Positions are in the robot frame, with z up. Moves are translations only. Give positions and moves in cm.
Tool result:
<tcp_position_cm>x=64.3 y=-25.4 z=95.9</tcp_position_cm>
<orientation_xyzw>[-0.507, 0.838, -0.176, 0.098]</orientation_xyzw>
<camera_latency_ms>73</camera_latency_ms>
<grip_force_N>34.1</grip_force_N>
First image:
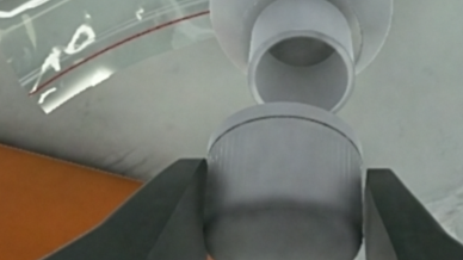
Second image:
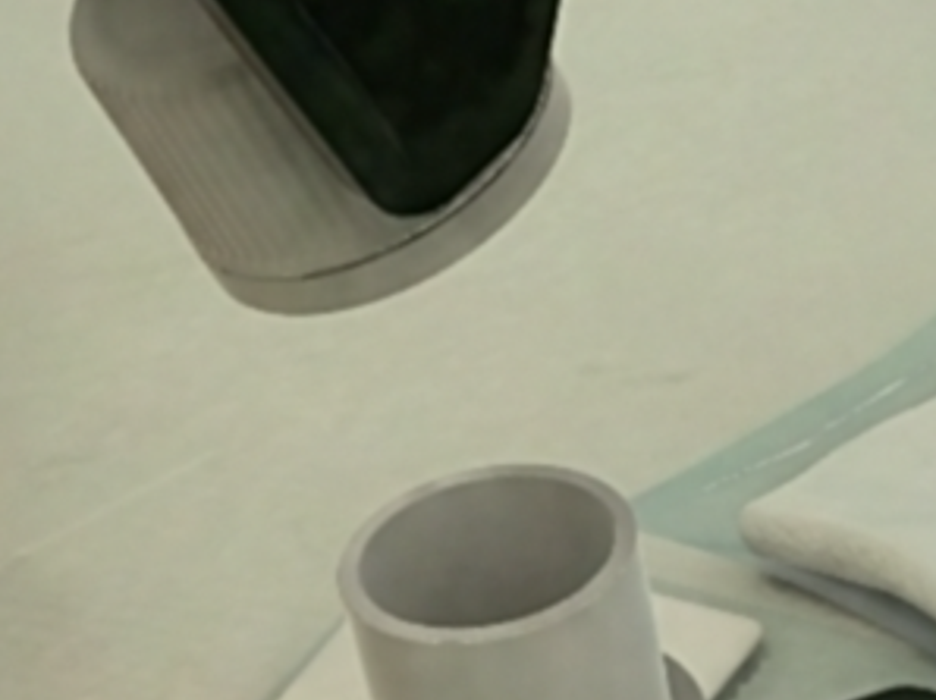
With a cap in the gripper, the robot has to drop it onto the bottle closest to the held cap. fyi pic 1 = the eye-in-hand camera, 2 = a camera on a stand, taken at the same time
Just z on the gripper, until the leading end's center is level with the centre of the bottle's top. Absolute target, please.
x=64.3 y=-25.4 z=92.9
